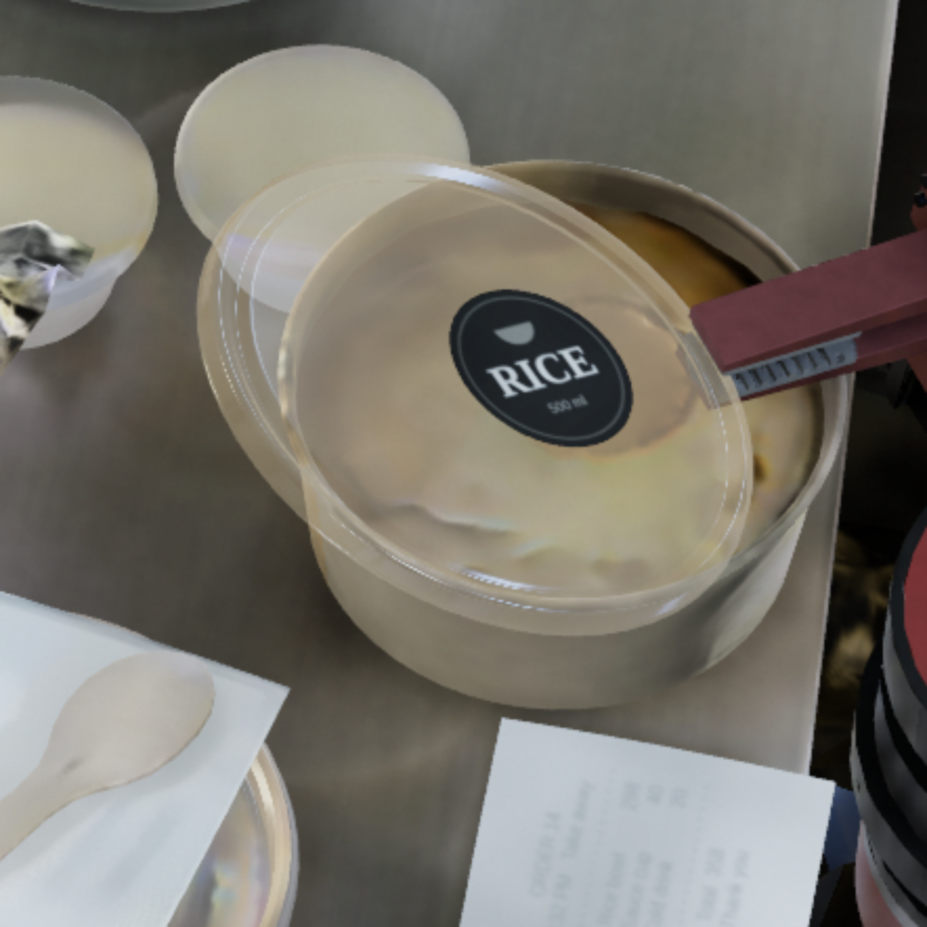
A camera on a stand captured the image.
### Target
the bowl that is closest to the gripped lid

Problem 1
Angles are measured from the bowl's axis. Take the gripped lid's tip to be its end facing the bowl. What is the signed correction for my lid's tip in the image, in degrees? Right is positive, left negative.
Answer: 22°
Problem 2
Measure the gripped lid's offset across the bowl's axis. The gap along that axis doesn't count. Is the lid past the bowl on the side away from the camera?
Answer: No
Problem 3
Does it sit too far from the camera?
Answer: No.
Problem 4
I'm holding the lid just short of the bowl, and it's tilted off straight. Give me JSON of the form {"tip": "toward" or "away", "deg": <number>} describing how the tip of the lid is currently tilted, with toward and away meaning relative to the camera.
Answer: {"tip": "toward", "deg": 7}
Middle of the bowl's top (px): (562, 376)
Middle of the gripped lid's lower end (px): (476, 392)
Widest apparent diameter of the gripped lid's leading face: 607 px
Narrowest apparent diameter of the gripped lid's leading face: 400 px
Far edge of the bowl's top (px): (577, 158)
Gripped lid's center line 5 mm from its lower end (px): (484, 379)
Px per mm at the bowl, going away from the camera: 3.1
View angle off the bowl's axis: 38°
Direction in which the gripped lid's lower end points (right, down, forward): [-0.37, 0.64, 0.68]
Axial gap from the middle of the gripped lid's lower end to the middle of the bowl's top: 41 mm
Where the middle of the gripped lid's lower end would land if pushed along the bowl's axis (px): (469, 491)
